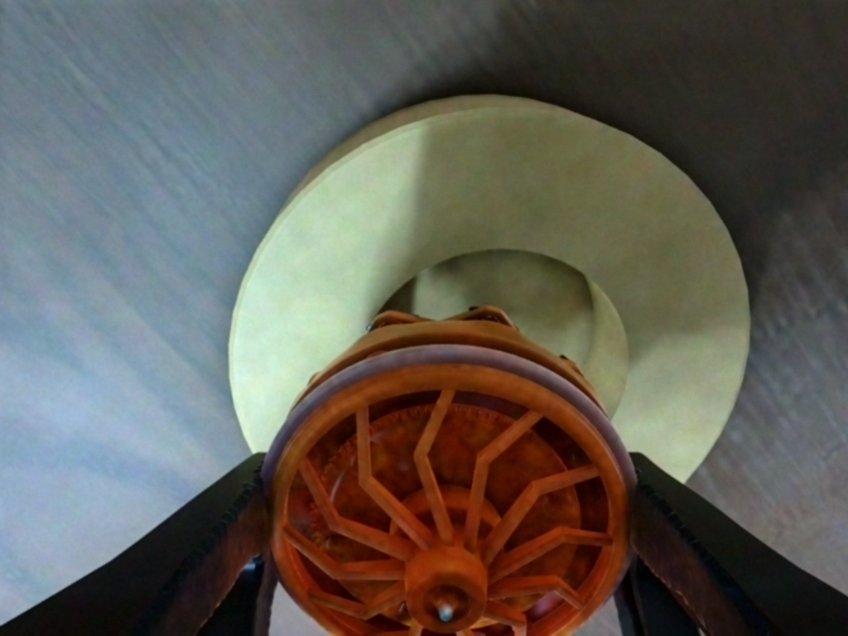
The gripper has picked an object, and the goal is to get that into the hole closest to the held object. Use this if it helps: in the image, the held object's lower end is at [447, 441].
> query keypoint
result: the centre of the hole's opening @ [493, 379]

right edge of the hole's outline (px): [628, 348]
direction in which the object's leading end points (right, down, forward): [0.04, -0.34, 0.94]
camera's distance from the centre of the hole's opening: 12.7 cm
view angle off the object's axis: 31 degrees
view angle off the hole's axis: 31 degrees
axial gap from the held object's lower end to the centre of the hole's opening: 20.2 mm
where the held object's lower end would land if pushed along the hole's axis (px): [437, 382]
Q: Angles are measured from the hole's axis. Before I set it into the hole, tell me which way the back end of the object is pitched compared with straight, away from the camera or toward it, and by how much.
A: Toward the camera by 5°
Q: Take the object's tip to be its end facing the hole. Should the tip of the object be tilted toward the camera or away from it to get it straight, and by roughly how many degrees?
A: Toward the camera, 5°
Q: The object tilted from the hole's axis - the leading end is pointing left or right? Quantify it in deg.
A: 5 degrees right
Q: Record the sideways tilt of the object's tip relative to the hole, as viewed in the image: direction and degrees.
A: Right, 5°
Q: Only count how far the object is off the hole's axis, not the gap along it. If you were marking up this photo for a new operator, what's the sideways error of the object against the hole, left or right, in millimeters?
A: Left, 10.8 mm
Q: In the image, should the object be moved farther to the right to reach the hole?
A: Yes
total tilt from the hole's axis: 7 degrees
